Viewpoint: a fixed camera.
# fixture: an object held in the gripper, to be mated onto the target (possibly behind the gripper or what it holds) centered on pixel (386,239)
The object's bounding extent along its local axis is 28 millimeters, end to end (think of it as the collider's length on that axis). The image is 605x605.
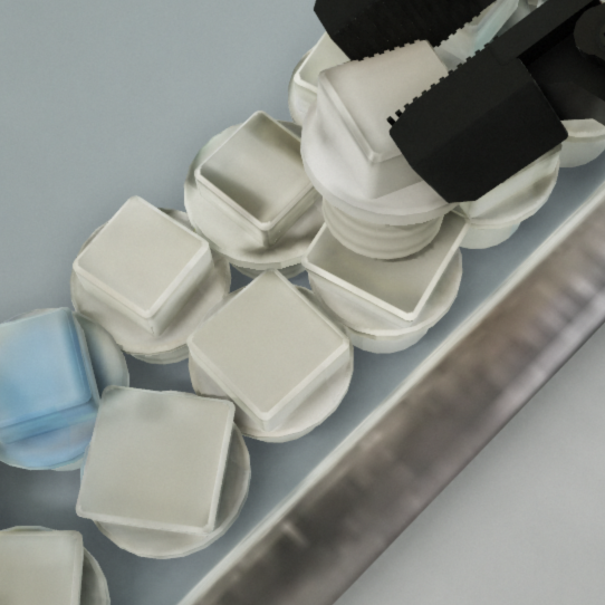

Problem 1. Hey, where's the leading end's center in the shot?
(382, 210)

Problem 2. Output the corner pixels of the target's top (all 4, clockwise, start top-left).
(361, 161), (474, 217), (413, 322), (297, 261)

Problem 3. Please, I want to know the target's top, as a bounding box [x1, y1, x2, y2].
[297, 161, 474, 322]

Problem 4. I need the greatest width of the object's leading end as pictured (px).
122

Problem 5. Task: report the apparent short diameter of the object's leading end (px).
100

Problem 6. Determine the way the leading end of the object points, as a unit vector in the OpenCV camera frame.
[-0.07, 0.49, 0.87]

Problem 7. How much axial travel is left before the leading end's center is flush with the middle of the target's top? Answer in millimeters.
1.9 mm

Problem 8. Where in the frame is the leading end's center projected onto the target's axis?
(387, 234)

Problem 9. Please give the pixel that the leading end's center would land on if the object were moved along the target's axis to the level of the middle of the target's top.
(382, 216)

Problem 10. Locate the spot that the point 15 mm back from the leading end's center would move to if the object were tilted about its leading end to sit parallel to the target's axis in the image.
(384, 163)

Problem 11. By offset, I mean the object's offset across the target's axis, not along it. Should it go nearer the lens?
Yes

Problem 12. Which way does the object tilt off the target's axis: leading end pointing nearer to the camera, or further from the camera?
Nearer

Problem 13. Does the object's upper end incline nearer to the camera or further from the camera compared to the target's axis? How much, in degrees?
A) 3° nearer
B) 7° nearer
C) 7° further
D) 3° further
C

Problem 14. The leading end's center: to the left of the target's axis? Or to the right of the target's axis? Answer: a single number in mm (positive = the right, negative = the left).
-0.9

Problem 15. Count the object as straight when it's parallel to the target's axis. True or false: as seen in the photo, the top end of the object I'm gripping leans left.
False

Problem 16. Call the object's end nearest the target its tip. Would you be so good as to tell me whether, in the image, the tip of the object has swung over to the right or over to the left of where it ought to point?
It has swung 4° over to the left.
